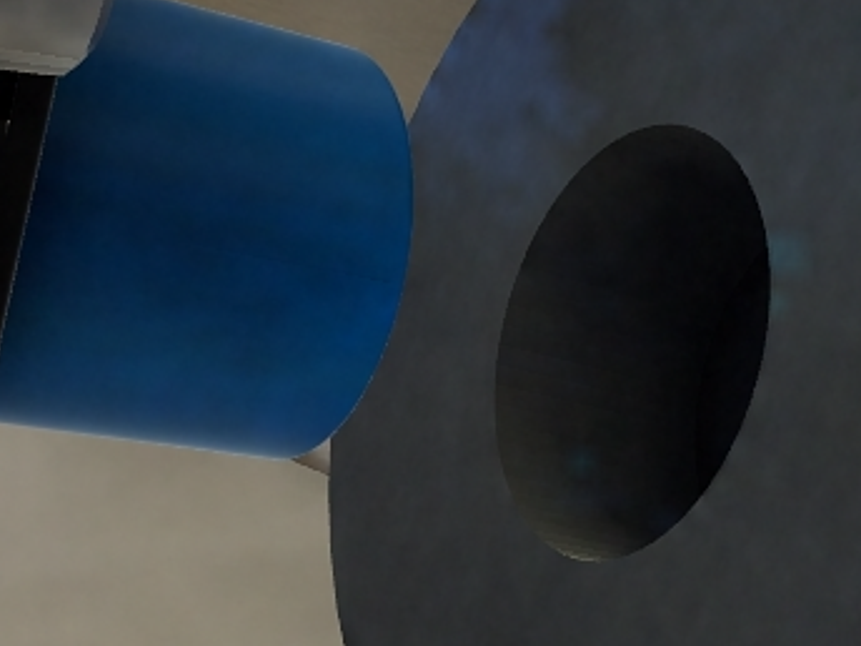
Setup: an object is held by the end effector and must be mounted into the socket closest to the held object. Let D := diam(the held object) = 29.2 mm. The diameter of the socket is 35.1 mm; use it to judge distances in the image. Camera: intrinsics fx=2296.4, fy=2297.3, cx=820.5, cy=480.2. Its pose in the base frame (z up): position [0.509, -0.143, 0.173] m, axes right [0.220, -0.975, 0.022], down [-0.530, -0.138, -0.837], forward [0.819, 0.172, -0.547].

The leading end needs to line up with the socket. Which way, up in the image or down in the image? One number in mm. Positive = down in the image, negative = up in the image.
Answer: 0.3
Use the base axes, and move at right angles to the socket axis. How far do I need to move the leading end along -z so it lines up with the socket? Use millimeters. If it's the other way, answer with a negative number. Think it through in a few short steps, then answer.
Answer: Move down in the image ≈ 0.3 mm, along [-0.54, 0.12, -0.83]
Move farther from the camera ≈ 1.5 mm, along [0.58, 0.77, -0.26]
z: 0.3 × -0.83 + 1.5 × -0.26 = -0.6 mm
Answer: 0.6
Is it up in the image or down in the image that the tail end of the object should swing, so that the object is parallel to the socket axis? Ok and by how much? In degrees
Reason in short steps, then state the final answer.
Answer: Leading end at (310, 254)
10 mm back along its center line: (176, 227)
If it were straight, that would be at (179, 219)
The difference has a component of 9.2 px down in the image
At about 14.88 px/mm, that's 9.2 / 14.88 = 0.6 mm
Its tail end leans asin(0.6 / 10) = 3° that way, so its leading end points up in the image
Answer: up, 3°
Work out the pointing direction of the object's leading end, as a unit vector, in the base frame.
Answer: [0.63, -0.65, -0.43]
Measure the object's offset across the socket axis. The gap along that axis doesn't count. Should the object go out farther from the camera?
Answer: Yes
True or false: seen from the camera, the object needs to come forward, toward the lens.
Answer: False
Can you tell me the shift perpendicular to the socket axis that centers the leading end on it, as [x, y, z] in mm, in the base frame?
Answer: [0.7, 1.2, -0.6]
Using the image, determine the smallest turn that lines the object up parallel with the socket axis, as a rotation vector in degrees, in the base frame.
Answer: [3, 3, 0]
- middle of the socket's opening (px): (622, 341)
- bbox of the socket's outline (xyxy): [494, 125, 770, 561]
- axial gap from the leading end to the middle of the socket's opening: 28.8 mm
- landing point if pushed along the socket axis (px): (634, 340)
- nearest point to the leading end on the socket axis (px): (300, 255)
